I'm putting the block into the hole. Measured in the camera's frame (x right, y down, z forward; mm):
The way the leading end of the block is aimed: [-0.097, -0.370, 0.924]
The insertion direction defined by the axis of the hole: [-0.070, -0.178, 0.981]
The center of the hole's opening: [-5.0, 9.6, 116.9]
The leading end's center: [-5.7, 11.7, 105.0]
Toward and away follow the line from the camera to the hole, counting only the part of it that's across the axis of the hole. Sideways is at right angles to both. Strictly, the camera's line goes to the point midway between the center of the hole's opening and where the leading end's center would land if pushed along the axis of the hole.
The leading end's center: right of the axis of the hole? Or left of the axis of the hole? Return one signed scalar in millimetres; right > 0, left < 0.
-2

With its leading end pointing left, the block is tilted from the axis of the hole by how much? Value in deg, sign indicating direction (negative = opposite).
1

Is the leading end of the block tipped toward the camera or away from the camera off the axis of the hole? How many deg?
12° toward
